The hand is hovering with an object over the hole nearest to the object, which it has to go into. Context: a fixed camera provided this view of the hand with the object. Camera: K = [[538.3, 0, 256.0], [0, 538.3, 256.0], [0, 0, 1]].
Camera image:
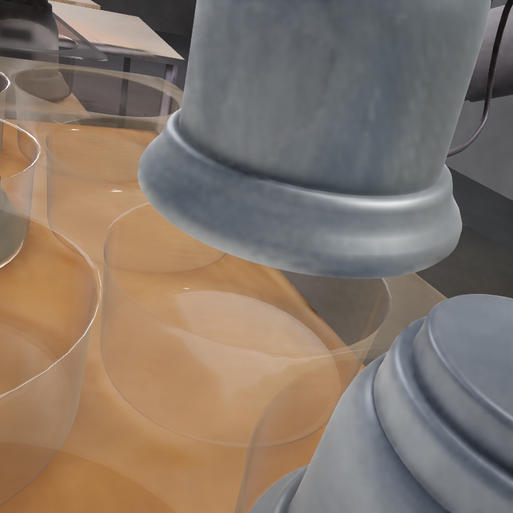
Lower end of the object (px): (298, 192)
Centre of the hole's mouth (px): (250, 259)
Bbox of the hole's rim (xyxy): [105, 198, 389, 352]
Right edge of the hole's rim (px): (389, 295)
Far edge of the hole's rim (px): (266, 207)
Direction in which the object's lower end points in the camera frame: [-0.16, 0.85, 0.50]
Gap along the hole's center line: 35.8 mm
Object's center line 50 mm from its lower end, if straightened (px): (349, 8)
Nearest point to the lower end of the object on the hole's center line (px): (274, 164)
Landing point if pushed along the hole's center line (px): (270, 294)

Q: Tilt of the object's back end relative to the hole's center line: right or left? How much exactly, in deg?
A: Left, 3 deg

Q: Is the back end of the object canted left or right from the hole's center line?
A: Left

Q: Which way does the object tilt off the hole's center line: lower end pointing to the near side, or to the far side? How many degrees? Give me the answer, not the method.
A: Far side, 3 deg

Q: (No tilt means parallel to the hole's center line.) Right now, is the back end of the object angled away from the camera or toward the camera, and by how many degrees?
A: Toward the camera, 3 degrees

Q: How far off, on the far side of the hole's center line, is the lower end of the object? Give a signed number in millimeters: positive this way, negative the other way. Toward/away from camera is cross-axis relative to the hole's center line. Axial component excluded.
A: -19.9

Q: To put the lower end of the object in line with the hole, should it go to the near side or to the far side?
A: Far side

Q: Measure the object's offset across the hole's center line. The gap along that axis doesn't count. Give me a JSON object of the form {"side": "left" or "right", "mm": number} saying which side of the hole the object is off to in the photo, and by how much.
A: {"side": "right", "mm": 9.4}

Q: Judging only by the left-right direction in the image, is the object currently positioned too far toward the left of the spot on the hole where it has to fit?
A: No
